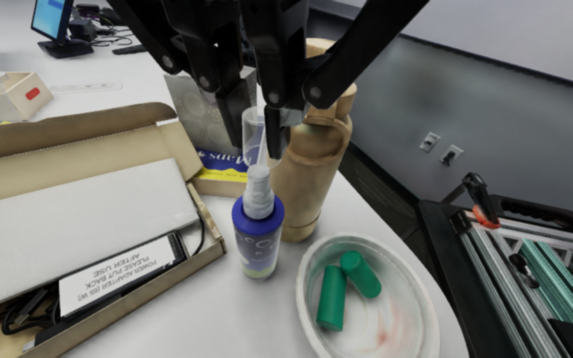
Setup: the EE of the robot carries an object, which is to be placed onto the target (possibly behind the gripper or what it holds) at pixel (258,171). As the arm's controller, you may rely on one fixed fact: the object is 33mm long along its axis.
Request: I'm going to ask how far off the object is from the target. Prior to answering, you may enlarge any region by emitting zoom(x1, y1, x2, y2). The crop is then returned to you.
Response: zoom(220, 100, 330, 210)
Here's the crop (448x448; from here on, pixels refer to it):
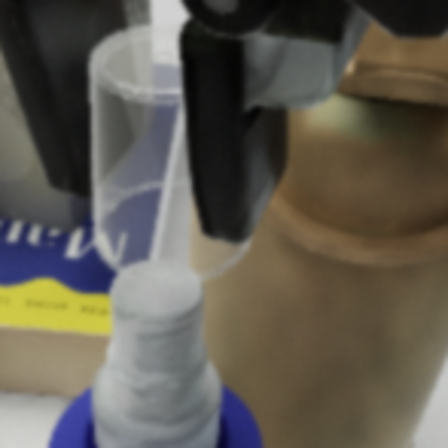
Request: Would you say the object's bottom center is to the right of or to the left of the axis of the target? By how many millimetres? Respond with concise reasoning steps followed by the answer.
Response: Bottom at [173, 231], target at [157, 288]
Gap along the axis ≈ 14.0 mm
Pushed straight on, it lands at [172, 288]
Its miss has a component of 14.5 px right
Scale that way ≈ 5.36 px/mm
Offset = 14.5 / 5.36 = 2.7 mm
So: 2.7 mm right
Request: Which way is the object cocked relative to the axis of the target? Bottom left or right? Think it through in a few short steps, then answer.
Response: Bottom at [173, 231]
30 mm back along its center line: [164, 76]
If it were straight, that would be at [177, 75]
The difference has a component of 13.2 px left
At about 6.84 px/mm, that's 13.2 / 6.84 = 1.9 mm
Its upper end leans asin(1.9 / 30) = 4° that way, so its bottom points right
So: Right
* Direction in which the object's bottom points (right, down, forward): [-0.05, 0.68, 0.73]
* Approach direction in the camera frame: [-0.11, 0.69, 0.71]
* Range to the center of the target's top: 14.7 cm
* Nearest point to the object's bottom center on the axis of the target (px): [158, 231]
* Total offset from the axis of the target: 2.7 mm
